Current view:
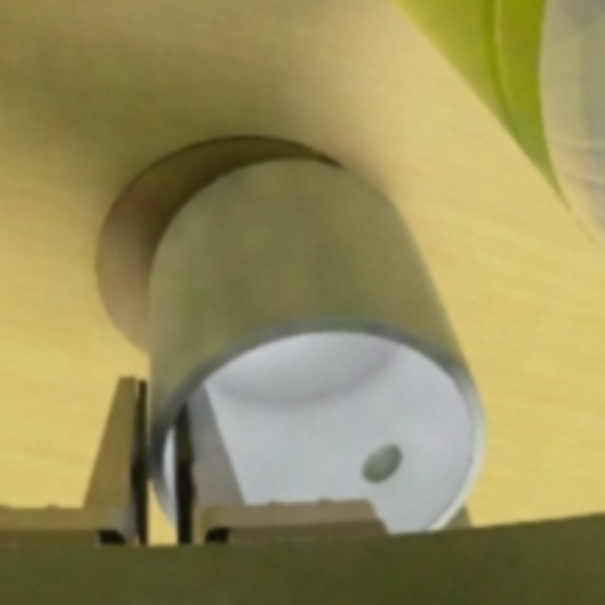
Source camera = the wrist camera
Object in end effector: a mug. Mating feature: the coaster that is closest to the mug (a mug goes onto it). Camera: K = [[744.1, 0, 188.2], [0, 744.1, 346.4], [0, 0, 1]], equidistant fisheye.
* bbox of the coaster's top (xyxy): [96, 138, 390, 382]
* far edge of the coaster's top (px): x=261, y=381

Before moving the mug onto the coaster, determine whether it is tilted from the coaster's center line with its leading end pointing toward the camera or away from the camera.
away

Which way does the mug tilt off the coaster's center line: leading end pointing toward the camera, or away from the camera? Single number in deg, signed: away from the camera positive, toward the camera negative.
10
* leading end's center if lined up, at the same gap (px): x=246, y=295
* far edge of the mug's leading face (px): x=300, y=399
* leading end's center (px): x=287, y=289

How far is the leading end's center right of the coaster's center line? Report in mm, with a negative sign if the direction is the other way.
13.7
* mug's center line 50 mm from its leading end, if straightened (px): x=306, y=398
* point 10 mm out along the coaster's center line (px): x=246, y=292

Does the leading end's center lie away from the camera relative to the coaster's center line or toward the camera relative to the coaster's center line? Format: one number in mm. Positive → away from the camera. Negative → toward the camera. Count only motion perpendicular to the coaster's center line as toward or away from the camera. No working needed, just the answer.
-0.2
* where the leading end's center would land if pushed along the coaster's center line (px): x=284, y=268
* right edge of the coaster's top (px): x=391, y=255
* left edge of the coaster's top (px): x=98, y=295
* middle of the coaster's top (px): x=244, y=274
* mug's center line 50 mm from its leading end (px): x=304, y=374
